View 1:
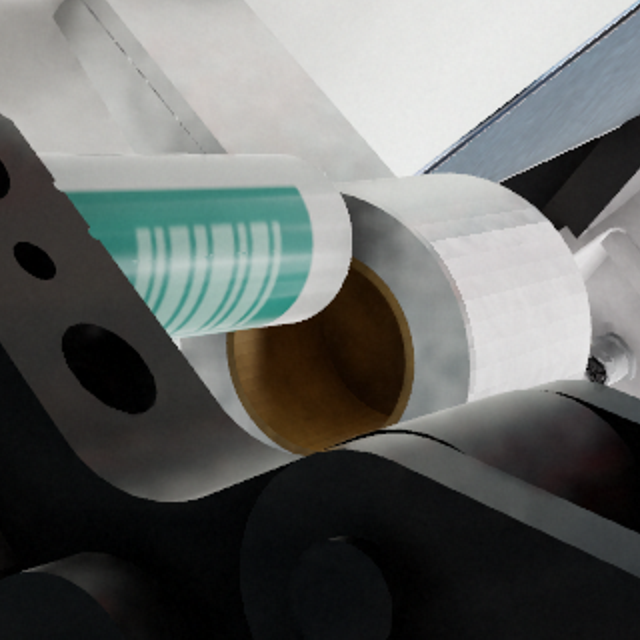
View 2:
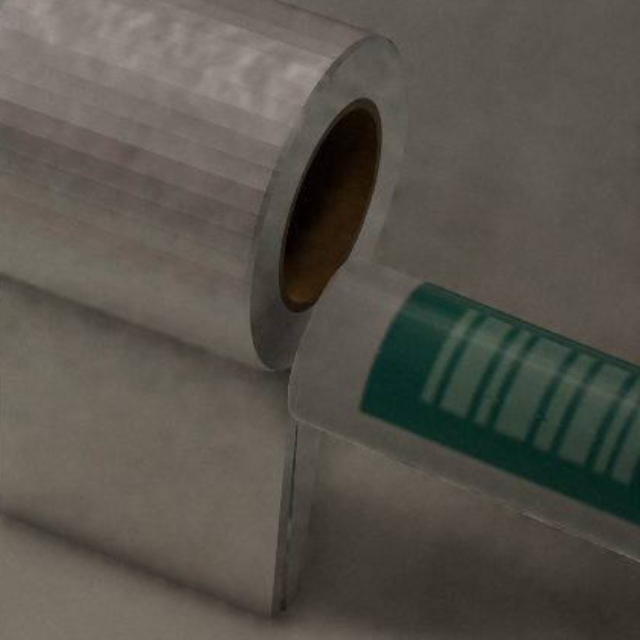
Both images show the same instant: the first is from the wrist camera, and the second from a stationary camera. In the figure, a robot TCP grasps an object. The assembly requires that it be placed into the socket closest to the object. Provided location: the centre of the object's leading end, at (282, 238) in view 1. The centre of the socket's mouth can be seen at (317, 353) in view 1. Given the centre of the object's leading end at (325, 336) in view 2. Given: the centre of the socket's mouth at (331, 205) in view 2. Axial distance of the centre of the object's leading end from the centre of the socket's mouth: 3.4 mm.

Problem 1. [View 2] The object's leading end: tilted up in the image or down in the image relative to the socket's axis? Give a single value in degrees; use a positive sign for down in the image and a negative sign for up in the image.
-2

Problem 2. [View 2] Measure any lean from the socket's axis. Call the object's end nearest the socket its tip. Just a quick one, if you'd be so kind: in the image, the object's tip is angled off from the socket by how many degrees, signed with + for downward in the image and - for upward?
-2°

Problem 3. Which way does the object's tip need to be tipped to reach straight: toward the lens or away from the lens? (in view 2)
Away from the lens, by 3°.

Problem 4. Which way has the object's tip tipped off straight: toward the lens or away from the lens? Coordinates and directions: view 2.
Toward the lens, by 3°.
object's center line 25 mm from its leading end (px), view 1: (127, 248)
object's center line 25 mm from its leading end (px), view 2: (564, 433)
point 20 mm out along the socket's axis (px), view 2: (520, 272)
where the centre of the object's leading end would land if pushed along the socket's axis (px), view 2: (293, 324)
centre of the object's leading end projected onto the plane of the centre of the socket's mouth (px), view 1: (298, 235)

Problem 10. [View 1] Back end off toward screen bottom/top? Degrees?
Toward screen top, 3°

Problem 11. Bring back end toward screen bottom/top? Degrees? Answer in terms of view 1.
Toward screen bottom, 3°
